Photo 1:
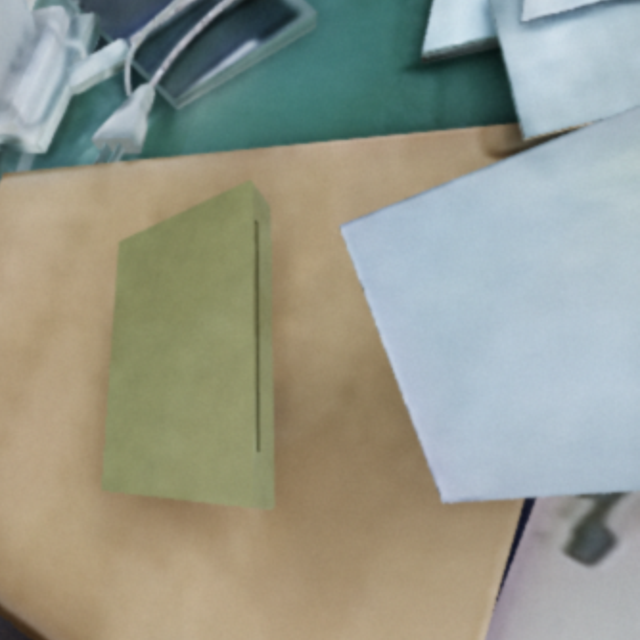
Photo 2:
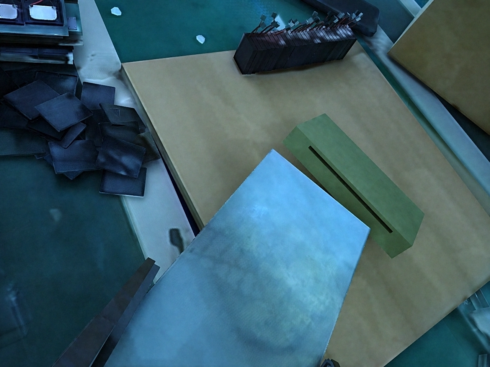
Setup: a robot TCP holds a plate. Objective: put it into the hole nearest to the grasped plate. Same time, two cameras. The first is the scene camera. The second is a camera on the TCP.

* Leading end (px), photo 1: (384, 348)
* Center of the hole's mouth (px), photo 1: (257, 329)
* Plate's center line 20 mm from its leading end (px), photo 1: (496, 320)
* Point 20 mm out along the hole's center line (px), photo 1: (332, 314)
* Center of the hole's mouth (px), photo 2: (349, 188)
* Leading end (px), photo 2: (321, 188)
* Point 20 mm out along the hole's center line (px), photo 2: (339, 198)
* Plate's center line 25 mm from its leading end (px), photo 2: (306, 213)
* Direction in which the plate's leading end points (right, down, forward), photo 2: [0.47, -0.55, 0.69]
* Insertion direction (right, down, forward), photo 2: [0.53, -0.31, 0.79]
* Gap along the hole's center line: 30.8 mm
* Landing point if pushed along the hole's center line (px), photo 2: (337, 174)
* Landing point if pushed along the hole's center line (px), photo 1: (256, 365)
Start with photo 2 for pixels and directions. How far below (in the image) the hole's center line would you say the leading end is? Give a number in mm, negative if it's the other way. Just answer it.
-8.4
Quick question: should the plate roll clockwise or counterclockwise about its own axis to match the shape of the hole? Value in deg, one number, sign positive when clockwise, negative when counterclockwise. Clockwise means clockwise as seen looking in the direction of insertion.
1
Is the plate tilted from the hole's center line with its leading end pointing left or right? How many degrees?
Left, 3°
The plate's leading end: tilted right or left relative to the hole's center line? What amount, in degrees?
Left, 3°
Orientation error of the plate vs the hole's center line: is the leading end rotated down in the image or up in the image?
Up
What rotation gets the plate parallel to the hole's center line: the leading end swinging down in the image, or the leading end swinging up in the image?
Down
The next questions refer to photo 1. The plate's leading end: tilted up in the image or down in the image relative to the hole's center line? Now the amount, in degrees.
Down, 7°
